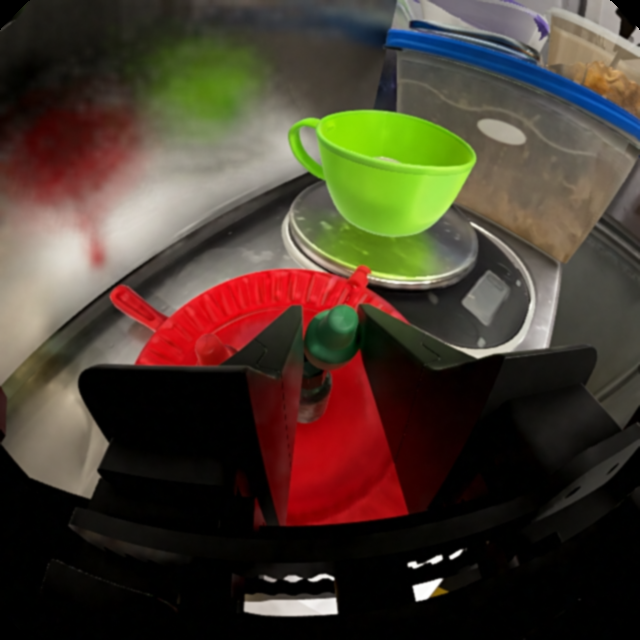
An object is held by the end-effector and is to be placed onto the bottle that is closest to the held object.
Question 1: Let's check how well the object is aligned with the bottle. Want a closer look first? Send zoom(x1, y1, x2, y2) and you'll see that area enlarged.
zoom(240, 230, 420, 410)
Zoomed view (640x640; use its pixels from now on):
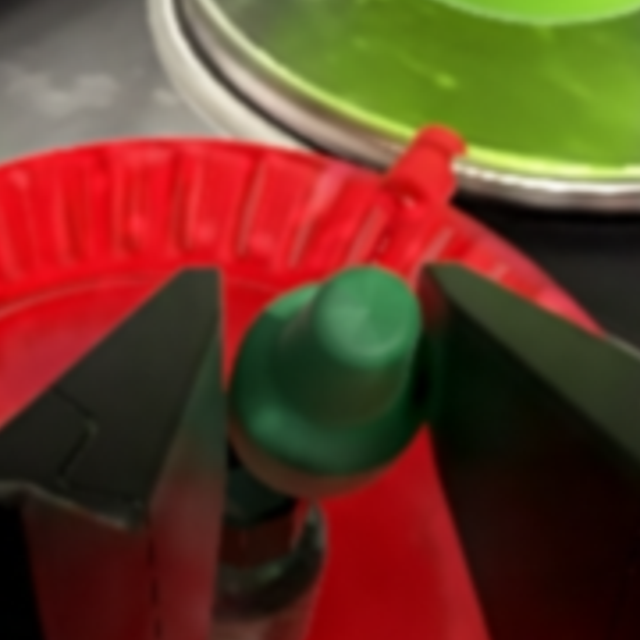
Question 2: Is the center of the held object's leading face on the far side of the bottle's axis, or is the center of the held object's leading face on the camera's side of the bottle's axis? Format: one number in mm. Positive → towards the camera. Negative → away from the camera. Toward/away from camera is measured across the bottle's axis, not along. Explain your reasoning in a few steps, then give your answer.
Leading end at (319, 408), bottle at (242, 467)
Gap along the axis ≈ 11.1 mm
Pushed straight on, it lands at (314, 460)
Its miss has a component of 9.7 px away from the camera
Scale that way ≈ 7.55 px/mm
Offset = 9.7 / 7.55 = 1.3 mm
So: -1.3
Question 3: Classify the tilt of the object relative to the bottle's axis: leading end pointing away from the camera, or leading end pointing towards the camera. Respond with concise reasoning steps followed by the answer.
If it were straight, the object would be seen about 33° from end-on
It's seen about 16° from end-on
Its back end leans 33 - 16 = 17° towards the camera, so its leading end points away from the camera
So: away
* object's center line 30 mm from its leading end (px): (348, 309)
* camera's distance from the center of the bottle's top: 12.2 cm
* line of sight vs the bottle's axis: 29 degrees
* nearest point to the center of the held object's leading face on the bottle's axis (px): (240, 416)
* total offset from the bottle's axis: 8.4 mm
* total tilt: 17 degrees
